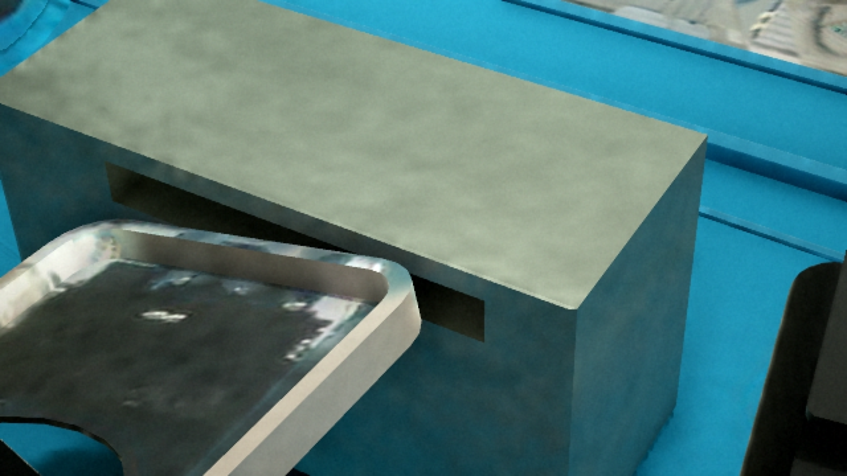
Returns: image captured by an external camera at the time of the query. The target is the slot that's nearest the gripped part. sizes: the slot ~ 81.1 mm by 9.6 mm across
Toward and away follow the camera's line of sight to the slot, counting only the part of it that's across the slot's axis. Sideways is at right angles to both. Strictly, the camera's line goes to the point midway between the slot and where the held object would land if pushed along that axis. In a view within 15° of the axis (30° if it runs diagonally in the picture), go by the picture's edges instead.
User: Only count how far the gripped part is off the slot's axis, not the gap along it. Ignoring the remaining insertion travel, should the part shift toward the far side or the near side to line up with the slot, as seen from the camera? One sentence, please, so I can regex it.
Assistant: It should shift toward the near side.
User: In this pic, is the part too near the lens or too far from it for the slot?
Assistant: Too far
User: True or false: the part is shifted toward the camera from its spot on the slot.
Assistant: False
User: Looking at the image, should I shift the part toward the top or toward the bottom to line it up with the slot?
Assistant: Shift it toward the bottom of the image.
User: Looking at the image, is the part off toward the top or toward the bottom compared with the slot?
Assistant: It's off toward the top of the image.
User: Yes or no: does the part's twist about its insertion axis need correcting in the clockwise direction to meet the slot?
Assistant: Yes
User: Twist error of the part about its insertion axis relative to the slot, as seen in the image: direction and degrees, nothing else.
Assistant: counterclockwise 13.6°
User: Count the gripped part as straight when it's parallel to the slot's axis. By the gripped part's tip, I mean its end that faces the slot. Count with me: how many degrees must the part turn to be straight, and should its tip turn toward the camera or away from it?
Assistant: 2.2 degrees, toward the camera.
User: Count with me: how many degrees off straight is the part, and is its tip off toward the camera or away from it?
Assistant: 2.2 degrees, away from the camera.
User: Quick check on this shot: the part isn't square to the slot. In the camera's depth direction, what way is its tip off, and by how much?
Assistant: Away from the camera, 2.2°
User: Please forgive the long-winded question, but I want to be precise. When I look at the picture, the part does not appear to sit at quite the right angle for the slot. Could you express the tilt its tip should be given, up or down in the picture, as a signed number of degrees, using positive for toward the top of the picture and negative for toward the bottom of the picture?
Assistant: +3.0°
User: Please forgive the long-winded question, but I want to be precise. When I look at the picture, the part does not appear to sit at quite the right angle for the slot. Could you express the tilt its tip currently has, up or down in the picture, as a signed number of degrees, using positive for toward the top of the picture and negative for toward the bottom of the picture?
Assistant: -3.0°
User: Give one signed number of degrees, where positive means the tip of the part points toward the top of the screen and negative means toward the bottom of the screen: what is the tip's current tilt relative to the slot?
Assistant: -3.0
